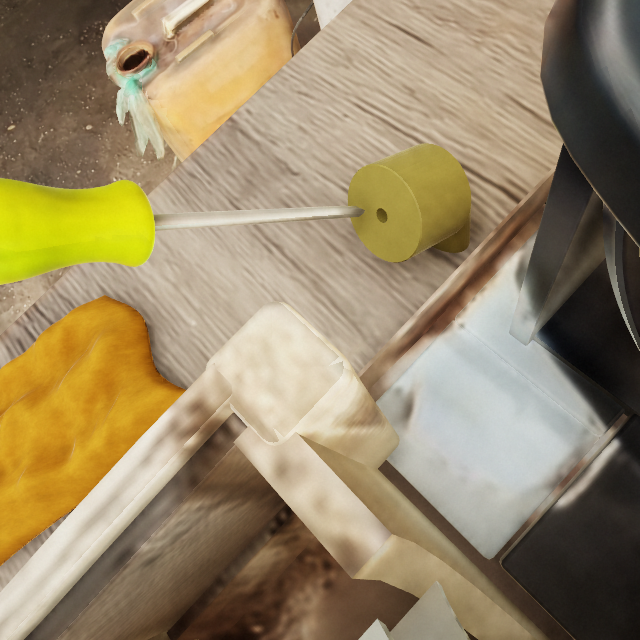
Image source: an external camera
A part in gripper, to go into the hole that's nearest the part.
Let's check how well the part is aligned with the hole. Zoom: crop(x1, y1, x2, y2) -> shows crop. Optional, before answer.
crop(300, 170, 400, 270)
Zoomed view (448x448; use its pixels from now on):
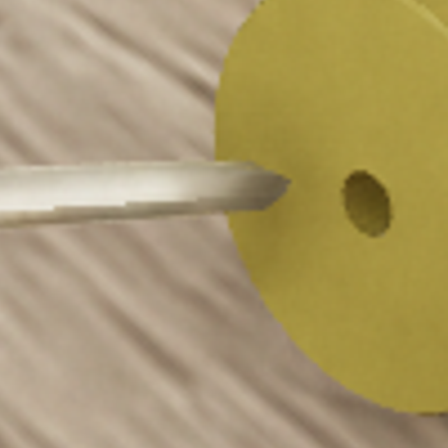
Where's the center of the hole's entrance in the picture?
(367, 204)
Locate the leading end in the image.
(285, 183)
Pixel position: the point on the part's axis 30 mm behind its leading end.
(46, 196)
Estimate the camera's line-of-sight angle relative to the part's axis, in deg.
42°
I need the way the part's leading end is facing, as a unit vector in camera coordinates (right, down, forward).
[0.72, -0.17, 0.67]
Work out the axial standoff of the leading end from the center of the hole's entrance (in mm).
1 mm
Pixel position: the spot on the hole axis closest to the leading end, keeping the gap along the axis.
(357, 208)
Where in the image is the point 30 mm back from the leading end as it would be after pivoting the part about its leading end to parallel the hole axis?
(36, 297)
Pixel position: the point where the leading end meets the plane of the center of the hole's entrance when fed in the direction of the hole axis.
(295, 179)
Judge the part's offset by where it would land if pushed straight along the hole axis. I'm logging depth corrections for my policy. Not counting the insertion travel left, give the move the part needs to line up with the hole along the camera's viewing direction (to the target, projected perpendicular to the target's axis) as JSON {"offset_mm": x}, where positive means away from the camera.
{"offset_mm": -8}
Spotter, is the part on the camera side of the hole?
No
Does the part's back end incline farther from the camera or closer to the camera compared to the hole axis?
closer
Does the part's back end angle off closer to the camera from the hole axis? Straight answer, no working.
yes
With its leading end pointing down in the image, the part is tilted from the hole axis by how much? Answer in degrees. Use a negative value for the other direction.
+14
